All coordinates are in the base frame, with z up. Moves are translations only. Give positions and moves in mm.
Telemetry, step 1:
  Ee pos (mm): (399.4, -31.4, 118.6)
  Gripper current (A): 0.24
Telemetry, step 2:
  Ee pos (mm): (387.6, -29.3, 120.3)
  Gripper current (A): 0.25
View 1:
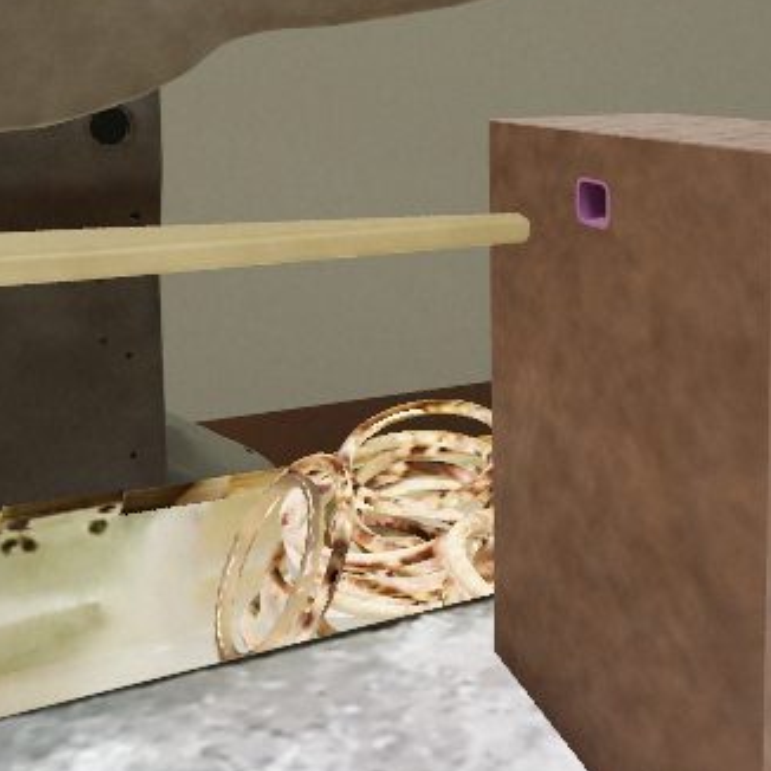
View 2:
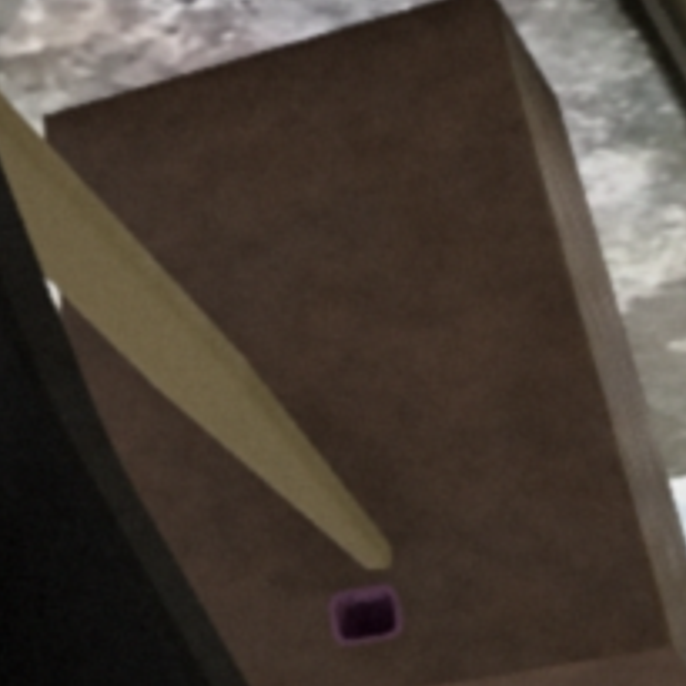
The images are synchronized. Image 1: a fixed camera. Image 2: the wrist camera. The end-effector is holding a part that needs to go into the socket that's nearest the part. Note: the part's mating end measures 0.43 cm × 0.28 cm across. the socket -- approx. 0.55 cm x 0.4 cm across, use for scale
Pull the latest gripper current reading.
0.25 A
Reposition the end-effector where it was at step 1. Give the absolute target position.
(399.4, -31.4, 118.6)
